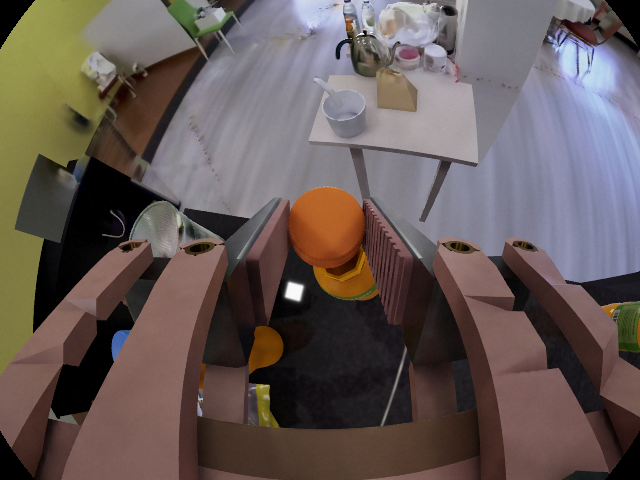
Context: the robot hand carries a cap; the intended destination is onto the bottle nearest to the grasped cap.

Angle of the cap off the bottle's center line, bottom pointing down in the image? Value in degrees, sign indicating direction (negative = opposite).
-1
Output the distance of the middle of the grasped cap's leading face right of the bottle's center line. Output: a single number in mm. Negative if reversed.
-1.6
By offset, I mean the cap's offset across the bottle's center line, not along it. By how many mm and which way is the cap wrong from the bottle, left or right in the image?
1.6 mm left
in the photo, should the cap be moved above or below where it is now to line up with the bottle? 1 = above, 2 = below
2
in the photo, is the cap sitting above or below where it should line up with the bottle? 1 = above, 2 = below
1
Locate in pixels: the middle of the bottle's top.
(337, 252)
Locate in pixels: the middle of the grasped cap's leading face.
(326, 232)
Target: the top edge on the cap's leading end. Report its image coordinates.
(326, 198)
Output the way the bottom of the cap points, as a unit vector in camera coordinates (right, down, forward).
[0.02, 0.22, 0.98]
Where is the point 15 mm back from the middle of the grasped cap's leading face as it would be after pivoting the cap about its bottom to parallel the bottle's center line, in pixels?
(317, 222)
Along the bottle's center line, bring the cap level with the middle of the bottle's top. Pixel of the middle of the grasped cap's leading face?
(333, 241)
